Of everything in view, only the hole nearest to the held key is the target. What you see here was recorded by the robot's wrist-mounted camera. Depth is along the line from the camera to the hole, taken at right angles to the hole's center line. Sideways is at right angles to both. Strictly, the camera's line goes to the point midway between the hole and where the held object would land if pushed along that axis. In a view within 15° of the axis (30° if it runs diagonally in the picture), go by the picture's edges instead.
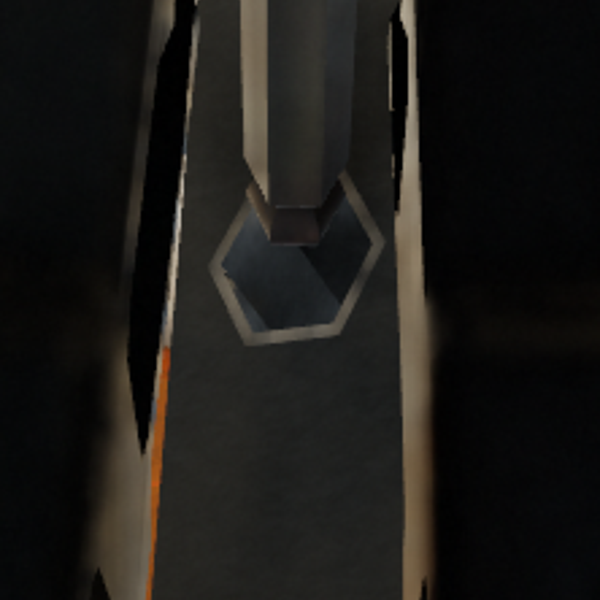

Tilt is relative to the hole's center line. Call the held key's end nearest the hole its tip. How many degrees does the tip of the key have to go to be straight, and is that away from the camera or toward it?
13°, toward the camera
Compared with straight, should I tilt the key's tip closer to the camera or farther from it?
Closer to the camera.
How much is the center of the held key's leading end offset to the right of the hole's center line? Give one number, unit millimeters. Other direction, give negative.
2.2
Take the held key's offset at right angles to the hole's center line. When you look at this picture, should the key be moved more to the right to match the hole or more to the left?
left
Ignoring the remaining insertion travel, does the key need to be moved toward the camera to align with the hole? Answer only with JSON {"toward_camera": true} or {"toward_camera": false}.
{"toward_camera": true}
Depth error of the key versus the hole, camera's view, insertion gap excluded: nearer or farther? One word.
farther
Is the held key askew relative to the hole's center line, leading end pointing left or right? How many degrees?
left, 15°
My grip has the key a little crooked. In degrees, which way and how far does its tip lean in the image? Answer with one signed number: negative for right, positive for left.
15°
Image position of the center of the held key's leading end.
[295, 213]
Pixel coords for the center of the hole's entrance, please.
[295, 255]
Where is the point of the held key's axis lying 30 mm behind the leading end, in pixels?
[301, 49]
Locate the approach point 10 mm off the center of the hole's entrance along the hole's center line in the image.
[259, 204]
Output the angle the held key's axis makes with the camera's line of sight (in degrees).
26°
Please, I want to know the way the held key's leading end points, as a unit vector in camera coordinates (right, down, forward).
[-0.04, 0.62, 0.79]
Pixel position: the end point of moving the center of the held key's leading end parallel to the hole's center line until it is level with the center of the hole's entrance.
[299, 219]
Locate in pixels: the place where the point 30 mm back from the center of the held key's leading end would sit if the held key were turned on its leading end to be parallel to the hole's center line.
[177, 43]
